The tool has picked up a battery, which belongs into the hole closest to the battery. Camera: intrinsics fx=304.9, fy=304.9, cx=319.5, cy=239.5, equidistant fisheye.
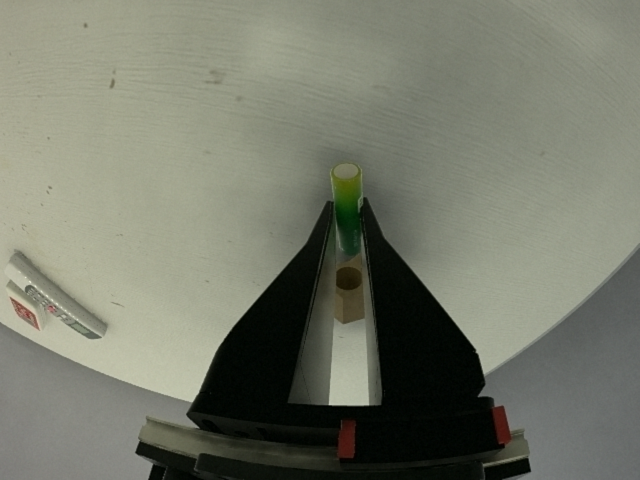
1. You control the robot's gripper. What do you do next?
Swing the battery's rear end 2.6° right and 9.2° away from the camera, pivoting on its leading end. Shift the battery 1.4 mm left and 1.7 mm towards the camera. Then guide it straight in.
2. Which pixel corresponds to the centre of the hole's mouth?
(348, 278)
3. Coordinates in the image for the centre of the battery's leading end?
(351, 248)
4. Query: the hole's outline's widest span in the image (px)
30 px
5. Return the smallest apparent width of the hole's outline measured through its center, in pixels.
23 px
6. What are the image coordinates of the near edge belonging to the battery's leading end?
(351, 257)
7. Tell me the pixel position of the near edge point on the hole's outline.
(347, 290)
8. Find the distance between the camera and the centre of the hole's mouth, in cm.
14.7 cm
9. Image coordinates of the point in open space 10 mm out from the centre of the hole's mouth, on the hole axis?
(348, 264)
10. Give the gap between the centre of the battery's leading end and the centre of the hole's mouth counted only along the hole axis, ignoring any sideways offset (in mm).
19.2 mm
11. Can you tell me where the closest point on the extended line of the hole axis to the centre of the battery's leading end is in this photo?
(348, 250)
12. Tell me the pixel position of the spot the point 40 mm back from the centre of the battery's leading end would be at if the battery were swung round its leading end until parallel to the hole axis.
(351, 169)
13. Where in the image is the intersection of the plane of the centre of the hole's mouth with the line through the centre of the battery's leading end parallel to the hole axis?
(351, 275)
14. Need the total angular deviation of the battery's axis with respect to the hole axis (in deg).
9.6°
